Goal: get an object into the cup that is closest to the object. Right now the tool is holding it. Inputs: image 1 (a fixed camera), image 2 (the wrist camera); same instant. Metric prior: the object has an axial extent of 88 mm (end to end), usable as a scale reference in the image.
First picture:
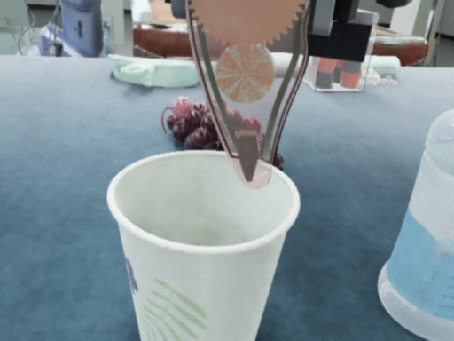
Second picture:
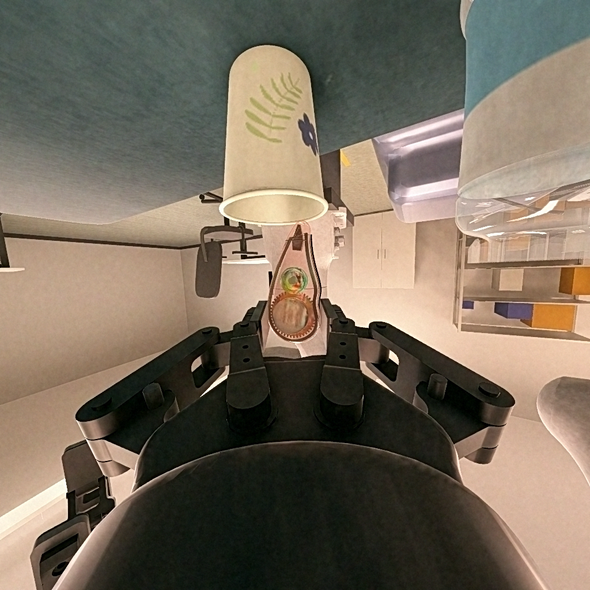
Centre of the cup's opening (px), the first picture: [208, 188]
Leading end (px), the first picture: [256, 183]
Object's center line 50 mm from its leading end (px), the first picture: [256, 47]
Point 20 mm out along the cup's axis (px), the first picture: [211, 142]
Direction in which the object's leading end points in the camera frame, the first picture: [0.03, 0.90, 0.44]
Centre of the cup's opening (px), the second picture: [276, 213]
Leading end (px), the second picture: [303, 221]
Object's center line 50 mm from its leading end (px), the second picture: [298, 291]
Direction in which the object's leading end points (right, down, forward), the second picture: [0.07, -0.99, -0.13]
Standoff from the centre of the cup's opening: 6.3 mm
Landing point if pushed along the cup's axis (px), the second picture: [302, 212]
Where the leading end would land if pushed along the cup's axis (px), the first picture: [254, 198]

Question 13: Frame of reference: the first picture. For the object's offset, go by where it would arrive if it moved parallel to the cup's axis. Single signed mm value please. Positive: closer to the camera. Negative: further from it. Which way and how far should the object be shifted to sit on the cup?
-3.8

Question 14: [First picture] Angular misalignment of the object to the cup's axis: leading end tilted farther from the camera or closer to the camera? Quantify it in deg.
Closer, 0.4°

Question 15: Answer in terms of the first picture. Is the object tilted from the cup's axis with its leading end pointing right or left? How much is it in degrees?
Right, 5.9°

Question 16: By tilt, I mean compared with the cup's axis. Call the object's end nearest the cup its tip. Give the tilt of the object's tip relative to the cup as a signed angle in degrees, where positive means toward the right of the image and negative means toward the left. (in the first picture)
+5.9°

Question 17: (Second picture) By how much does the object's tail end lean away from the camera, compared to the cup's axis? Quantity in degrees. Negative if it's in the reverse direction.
1.0

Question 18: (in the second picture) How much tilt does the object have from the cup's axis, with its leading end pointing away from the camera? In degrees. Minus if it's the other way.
-1.0
